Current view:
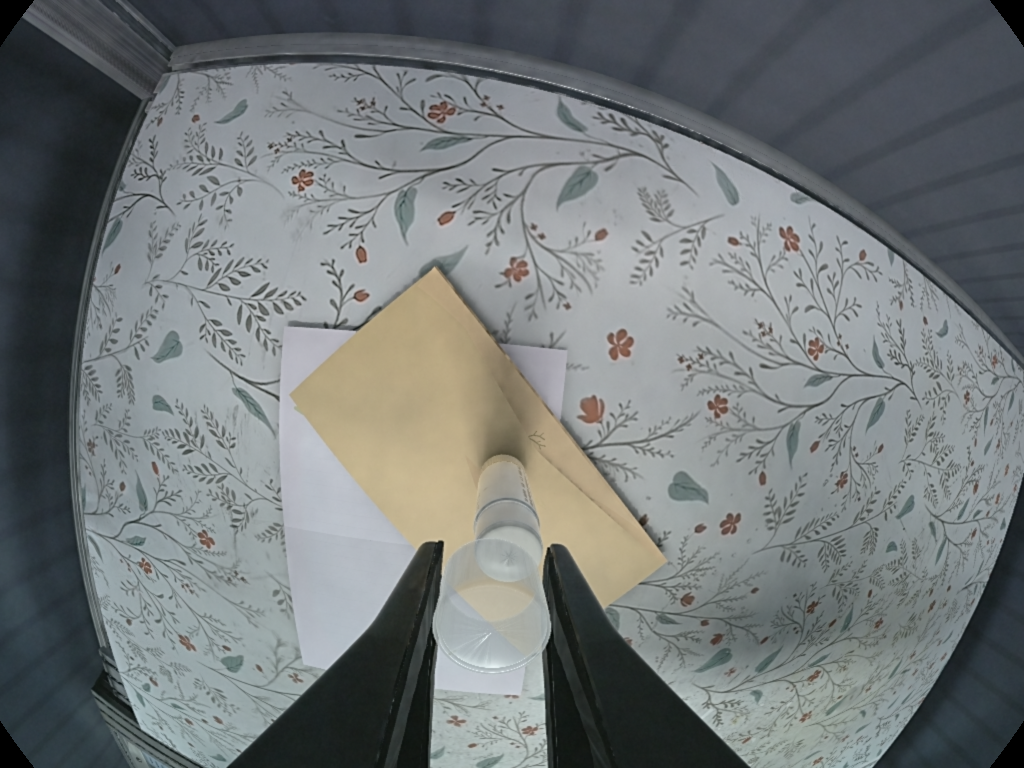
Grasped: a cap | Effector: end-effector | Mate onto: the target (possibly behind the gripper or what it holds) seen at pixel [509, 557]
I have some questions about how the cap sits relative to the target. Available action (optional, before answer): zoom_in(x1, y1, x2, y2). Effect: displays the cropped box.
zoom_in(380, 420, 630, 670)
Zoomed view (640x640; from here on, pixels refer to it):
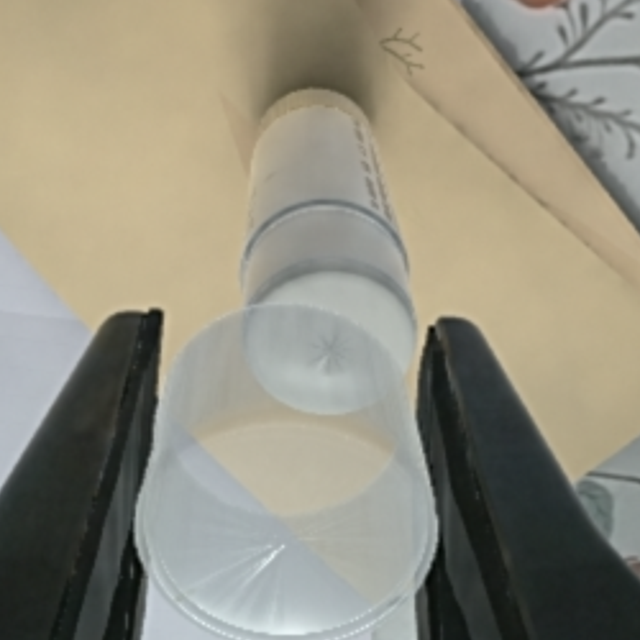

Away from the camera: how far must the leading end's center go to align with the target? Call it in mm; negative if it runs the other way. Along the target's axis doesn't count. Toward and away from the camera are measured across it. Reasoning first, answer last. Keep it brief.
Leading end at (285, 415), target at (330, 350)
Gap along the axis ≈ 27.3 mm
Pushed straight on, it lands at (285, 304)
Its miss has a component of 47.7 px toward the camera
Scale that way ≈ 6.82 px/mm
Offset = 47.7 / 6.82 = 7.0 mm
=> 7.0

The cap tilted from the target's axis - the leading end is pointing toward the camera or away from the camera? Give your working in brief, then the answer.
If it were straight, the cap would be seen about 32° from end-on
It's seen about 26° from end-on
Its rear end leans 32 - 26 = 6° toward the camera, so its leading end points away from the camera
=> Away

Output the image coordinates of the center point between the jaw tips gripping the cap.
(288, 367)

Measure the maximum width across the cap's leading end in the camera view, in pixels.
251 px

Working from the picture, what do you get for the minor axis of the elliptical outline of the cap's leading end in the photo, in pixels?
217 px

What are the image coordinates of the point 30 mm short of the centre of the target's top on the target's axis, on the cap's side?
(341, 481)

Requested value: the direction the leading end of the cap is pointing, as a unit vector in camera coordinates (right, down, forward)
[-0.05, 0.02, 1.00]
